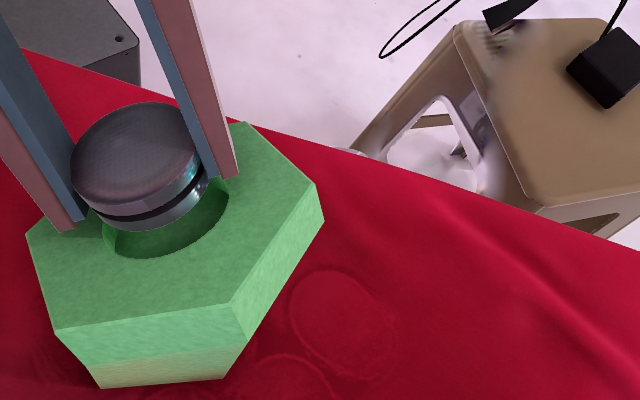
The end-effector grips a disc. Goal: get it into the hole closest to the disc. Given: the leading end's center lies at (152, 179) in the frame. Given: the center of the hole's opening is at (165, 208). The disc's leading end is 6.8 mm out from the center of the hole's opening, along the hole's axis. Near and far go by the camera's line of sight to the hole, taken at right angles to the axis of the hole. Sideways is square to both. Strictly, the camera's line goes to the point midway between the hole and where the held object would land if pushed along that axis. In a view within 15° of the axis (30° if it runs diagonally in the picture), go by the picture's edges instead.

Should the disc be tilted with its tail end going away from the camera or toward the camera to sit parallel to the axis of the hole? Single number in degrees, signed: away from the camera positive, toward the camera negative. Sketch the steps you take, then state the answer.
If it were straight, the disc would be seen about 56° from end-on
It's seen about 43° from end-on
Its tail end leans 56 - 43 = 13° toward the camera, so its leading end points away from the camera
Final answer: +13
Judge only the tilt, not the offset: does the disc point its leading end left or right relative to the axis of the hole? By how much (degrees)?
Right, 4°
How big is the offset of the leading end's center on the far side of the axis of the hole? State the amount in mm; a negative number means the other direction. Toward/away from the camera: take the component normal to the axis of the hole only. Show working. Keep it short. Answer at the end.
Leading end at (152, 179), hole at (165, 208)
Gap along the axis ≈ 6.8 mm
Pushed straight in, it lands at (161, 197)
Its miss has a component of 11.4 px away from the camera
Scale that way ≈ 2.21 px/mm
Offset = 11.4 / 2.21 = 5.2 mm
Final answer: +5.2
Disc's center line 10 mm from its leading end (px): (136, 156)
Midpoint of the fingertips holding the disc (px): (148, 178)
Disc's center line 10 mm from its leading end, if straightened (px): (136, 150)
